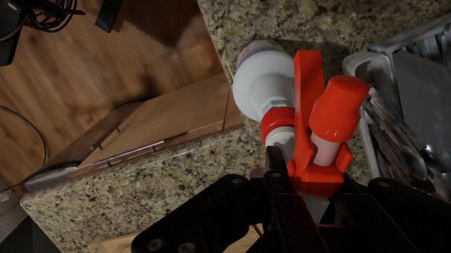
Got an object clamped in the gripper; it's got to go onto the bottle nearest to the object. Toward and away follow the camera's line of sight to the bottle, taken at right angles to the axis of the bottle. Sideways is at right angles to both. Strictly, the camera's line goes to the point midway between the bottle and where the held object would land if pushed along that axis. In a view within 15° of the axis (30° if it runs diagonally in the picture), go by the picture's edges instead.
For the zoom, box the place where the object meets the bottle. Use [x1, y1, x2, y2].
[220, 50, 390, 220]
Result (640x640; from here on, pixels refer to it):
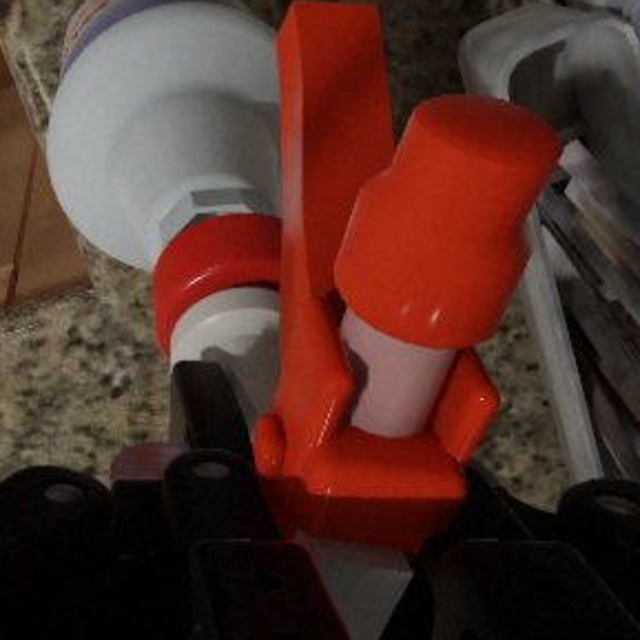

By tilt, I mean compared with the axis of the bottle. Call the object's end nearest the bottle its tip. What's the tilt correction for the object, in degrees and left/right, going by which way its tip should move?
5° left

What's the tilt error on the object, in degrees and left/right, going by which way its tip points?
5° right

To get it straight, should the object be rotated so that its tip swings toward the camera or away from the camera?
Away from the camera

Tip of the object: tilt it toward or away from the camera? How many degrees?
Away, 14°

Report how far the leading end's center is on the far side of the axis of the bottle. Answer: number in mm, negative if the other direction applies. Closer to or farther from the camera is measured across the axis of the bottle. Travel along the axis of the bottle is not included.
-7.6

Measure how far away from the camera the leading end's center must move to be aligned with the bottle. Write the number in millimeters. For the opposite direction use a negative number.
7.6

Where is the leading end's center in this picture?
(236, 281)

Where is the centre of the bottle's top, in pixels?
(219, 258)

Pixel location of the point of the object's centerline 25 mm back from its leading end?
(252, 369)

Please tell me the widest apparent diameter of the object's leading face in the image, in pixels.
172

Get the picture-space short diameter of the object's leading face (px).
128

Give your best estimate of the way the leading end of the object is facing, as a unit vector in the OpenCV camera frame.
[0.06, -0.64, 0.77]

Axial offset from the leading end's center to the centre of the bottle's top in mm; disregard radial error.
29.6 mm

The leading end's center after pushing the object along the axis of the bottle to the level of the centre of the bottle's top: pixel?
(218, 226)

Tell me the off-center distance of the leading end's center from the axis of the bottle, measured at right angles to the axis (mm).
7.8
